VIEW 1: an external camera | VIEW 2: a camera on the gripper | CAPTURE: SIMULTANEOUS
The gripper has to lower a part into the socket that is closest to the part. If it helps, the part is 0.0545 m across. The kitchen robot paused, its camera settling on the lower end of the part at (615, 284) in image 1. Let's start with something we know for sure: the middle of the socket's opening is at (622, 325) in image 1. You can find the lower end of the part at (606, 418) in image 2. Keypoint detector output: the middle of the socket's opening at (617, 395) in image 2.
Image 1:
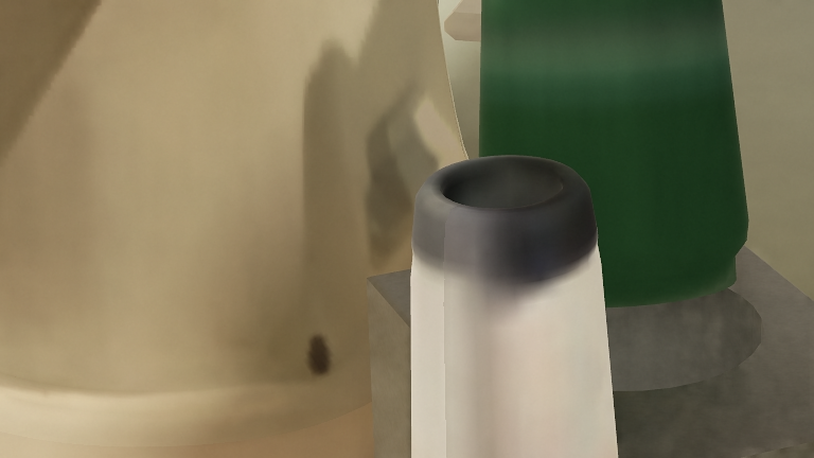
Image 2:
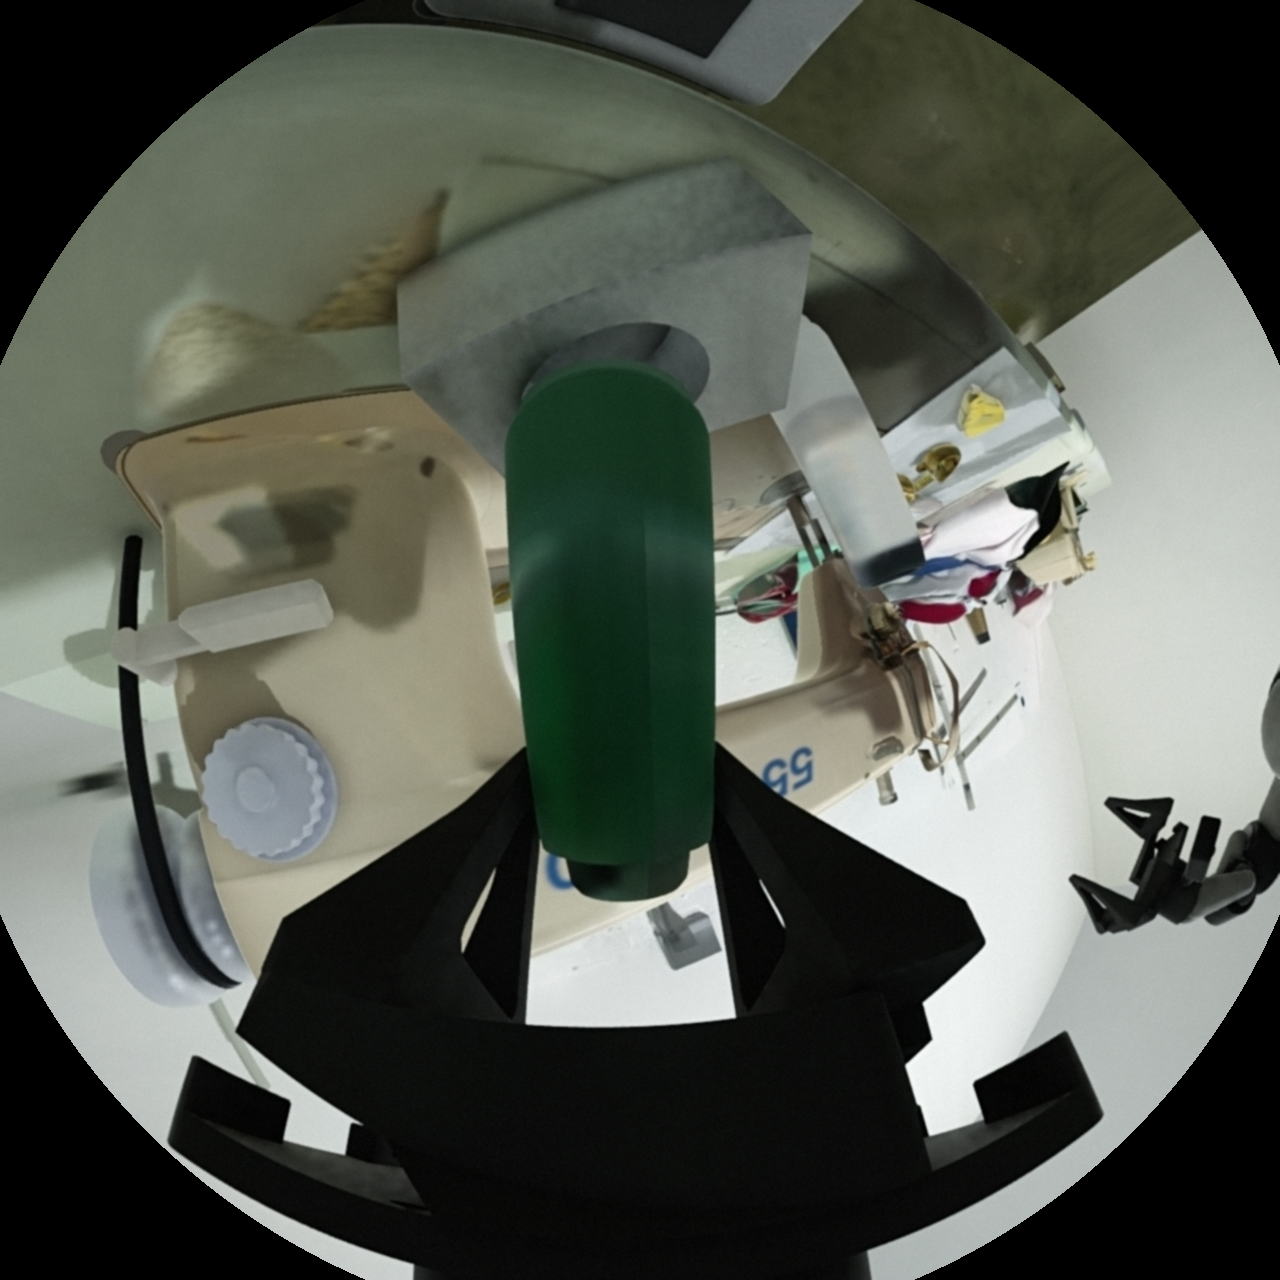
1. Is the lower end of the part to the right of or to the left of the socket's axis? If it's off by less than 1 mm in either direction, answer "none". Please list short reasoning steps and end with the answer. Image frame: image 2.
Leading end at (606, 418), socket at (617, 395)
Gap along the axis ≈ 6.9 mm
Pushed straight in, it lands at (599, 400)
Its miss has a component of 18.9 px to the left
Scale that way ≈ 3.51 px/mm
Offset = 18.9 / 3.51 = 5.4 mm
Final answer: Left

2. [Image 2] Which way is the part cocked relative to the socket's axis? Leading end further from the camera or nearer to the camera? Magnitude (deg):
3° further

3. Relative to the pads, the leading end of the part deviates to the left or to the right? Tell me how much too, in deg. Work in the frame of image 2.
1° left

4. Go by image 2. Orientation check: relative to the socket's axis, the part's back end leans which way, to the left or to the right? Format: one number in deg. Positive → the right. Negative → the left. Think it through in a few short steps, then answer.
Leading end at (606, 418)
50 mm back along its center line: (612, 588)
If it were straight, that would be at (665, 579)
The difference has a component of 51.9 px to the left
At about 4.15 px/mm, that's 51.9 / 4.15 = 12.5 mm
Its back end leans asin(12.5 / 50) = 14° that way, so its leading end points to the right
Final answer: -14

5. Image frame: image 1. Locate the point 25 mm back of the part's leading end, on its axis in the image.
(608, 162)

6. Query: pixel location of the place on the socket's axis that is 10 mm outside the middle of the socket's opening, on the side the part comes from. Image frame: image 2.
(628, 421)

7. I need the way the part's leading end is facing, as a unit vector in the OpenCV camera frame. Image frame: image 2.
[-0.06, -0.98, 0.18]

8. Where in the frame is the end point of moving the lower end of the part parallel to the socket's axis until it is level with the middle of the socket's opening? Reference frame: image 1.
(615, 314)

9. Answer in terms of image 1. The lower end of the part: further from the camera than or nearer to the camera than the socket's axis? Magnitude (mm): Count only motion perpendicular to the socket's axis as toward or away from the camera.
5.2 mm further

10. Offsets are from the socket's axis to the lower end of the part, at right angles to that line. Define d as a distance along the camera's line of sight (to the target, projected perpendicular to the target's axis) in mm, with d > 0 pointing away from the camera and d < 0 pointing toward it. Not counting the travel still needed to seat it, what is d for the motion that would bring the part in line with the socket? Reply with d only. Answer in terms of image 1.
-5.2
